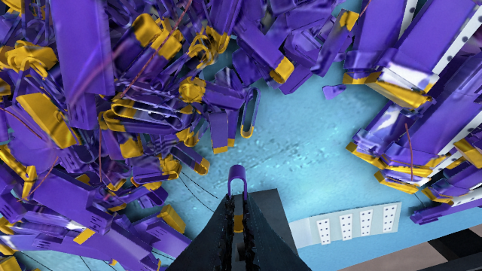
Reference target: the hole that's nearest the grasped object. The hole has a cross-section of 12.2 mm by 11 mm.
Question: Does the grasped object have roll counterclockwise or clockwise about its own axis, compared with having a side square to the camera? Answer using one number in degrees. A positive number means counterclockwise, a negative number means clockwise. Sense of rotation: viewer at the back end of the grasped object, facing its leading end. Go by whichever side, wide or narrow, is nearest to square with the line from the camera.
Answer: -1

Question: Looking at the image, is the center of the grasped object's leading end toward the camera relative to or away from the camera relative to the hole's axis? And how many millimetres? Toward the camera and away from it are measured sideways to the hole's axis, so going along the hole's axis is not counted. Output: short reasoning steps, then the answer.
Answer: Leading end at (238, 224), hole at (242, 251)
Gap along the axis ≈ 31.0 mm
Pushed straight in, it lands at (247, 255)
Its miss has a component of 5.5 px toward the camera
Scale that way ≈ 1.49 px/mm
Offset = 5.5 / 1.49 = 3.7 mm
Answer: 3.7 mm toward

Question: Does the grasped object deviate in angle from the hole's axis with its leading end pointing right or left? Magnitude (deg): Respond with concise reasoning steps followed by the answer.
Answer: Leading end at (238, 224)
30 mm back along its center line: (237, 185)
If it were straight, that would be at (227, 186)
The difference has a component of 9.9 px right
At about 1.84 px/mm, that's 9.9 / 1.84 = 5.4 mm
Its back end leans asin(5.4 / 30) = 10° that way, so its leading end points left
Answer: 10° left
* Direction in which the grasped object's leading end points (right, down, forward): [0.01, 0.93, 0.37]
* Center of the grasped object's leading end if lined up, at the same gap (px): (233, 220)
